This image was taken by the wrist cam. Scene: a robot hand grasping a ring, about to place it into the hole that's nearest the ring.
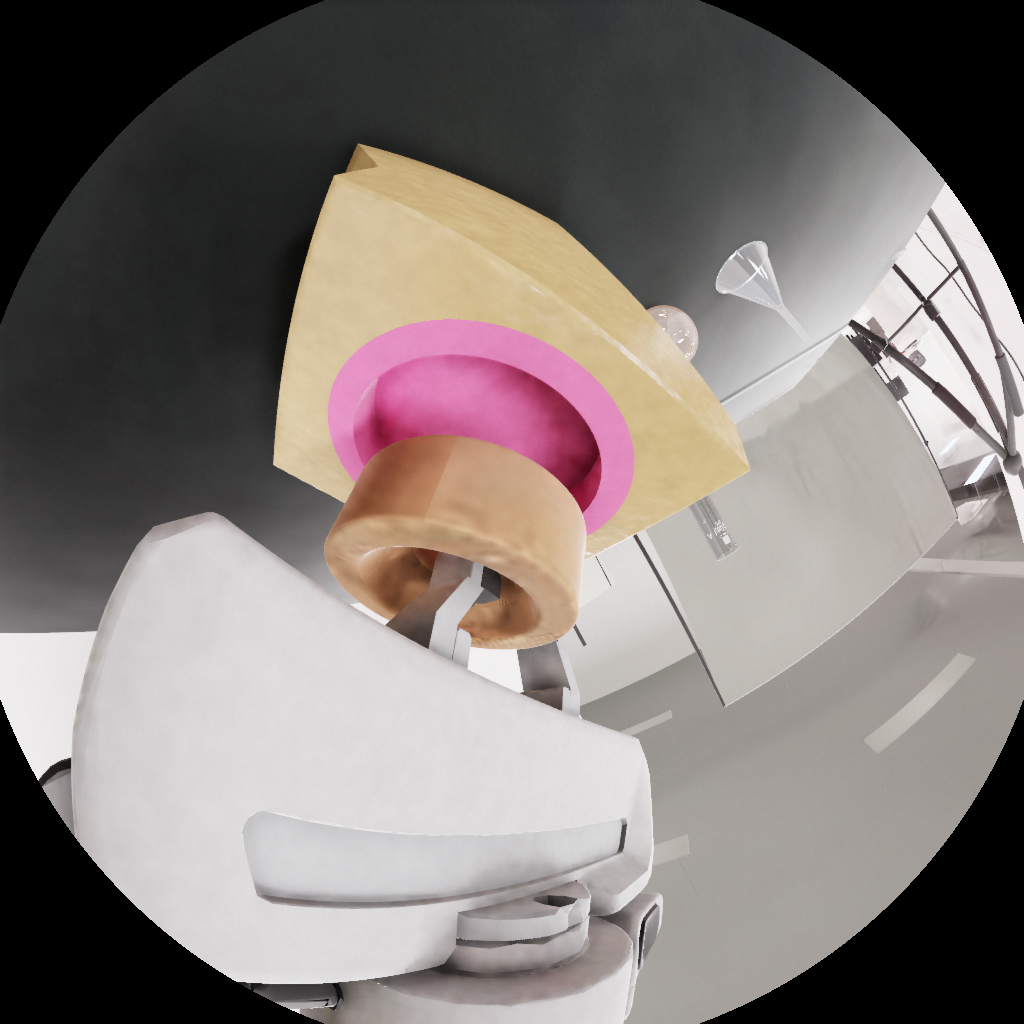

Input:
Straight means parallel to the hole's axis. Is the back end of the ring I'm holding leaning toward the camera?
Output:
Yes.

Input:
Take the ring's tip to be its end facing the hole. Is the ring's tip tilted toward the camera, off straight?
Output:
No.

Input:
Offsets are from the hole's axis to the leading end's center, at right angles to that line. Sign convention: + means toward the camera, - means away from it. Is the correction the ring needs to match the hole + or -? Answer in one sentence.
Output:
The correction is +.

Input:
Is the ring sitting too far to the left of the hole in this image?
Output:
No

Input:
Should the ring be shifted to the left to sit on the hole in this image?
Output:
Yes
